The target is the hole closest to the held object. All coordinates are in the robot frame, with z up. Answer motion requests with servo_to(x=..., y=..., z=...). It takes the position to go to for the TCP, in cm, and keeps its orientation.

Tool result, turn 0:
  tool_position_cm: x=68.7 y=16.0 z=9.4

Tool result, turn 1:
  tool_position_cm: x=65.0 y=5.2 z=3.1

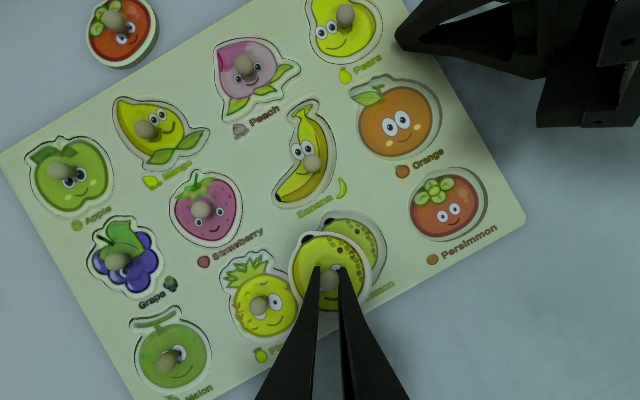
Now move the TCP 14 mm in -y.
servo_to(x=65.0, y=3.8, z=3.1)
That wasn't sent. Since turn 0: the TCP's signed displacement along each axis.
x=-3.7 y=-10.8 z=-6.3
